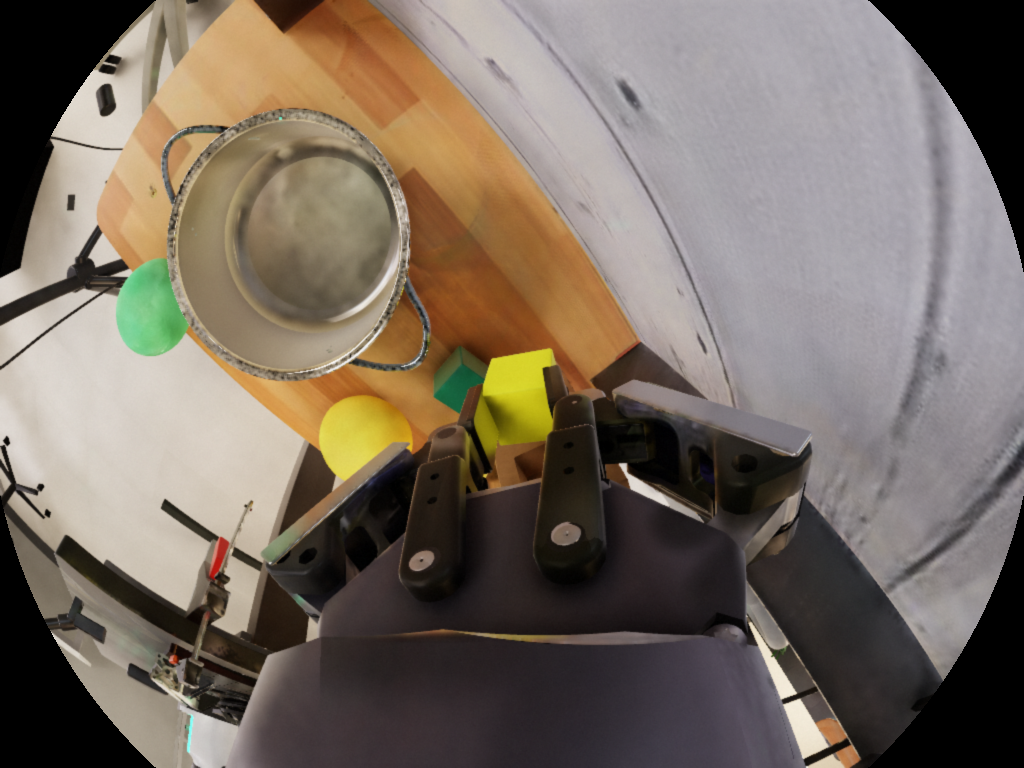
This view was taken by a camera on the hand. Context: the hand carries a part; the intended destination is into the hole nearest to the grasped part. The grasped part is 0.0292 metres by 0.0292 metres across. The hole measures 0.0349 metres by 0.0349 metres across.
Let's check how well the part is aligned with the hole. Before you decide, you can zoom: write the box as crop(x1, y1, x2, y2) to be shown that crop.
crop(420, 360, 650, 590)
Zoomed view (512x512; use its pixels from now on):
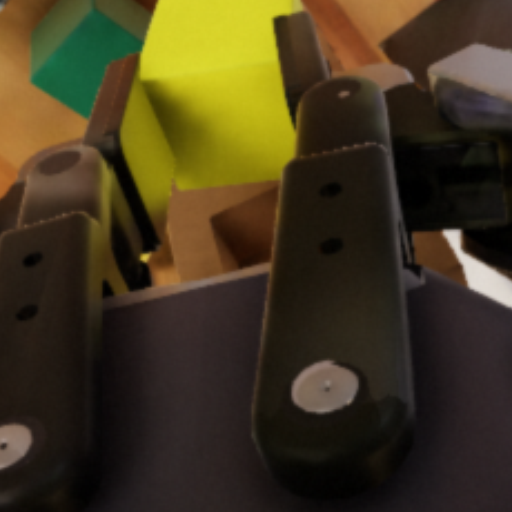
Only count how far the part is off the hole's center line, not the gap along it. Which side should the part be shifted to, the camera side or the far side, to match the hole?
The camera side, 14.4 mm.
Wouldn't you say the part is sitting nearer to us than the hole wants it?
No
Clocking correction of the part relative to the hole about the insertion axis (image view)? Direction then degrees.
CCW 18 deg
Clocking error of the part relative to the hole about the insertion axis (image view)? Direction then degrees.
CW 18 deg
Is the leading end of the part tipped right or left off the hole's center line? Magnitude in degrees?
7 degrees left
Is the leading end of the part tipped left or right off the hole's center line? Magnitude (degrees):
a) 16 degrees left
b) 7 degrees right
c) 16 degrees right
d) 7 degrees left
d
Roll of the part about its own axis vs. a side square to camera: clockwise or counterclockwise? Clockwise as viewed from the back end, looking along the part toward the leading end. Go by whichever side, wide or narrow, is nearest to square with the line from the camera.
Clockwise
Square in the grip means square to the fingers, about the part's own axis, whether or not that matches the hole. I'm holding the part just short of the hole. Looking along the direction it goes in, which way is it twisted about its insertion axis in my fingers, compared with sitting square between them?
Clockwise
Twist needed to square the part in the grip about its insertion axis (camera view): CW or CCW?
CCW
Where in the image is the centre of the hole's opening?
(297, 237)
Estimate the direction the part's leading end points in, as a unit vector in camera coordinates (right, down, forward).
[0.27, 0.79, 0.55]
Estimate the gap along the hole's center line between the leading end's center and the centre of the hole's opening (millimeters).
18.5
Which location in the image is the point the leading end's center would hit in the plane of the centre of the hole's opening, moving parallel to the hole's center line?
(282, 193)
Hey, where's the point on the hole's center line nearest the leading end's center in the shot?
(267, 179)
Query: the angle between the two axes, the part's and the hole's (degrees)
7
